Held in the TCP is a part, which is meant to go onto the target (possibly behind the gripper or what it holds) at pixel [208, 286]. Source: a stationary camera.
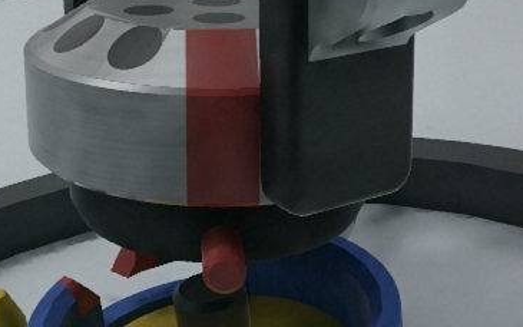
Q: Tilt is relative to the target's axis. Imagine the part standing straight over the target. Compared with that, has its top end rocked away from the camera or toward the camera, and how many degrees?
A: Away from the camera, 2 degrees.
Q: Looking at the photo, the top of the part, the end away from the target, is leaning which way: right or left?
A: right
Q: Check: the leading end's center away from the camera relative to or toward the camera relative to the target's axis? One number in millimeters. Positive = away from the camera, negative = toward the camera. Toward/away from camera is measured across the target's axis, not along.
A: +13
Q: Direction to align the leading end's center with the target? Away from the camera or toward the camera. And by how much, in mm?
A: 13 mm toward
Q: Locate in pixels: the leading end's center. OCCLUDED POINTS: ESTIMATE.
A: [217, 203]
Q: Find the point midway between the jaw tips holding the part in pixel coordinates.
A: [215, 162]
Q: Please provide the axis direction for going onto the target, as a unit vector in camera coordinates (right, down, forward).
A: [0.13, 0.95, 0.27]
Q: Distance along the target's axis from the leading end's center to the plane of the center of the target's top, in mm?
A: 8 mm
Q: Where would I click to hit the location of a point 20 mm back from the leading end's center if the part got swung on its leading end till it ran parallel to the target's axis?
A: [202, 93]
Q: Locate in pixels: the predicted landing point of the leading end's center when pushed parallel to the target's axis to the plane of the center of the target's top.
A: [223, 246]
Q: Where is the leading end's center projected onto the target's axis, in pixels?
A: [201, 240]
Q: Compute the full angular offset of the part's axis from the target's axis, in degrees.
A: 7
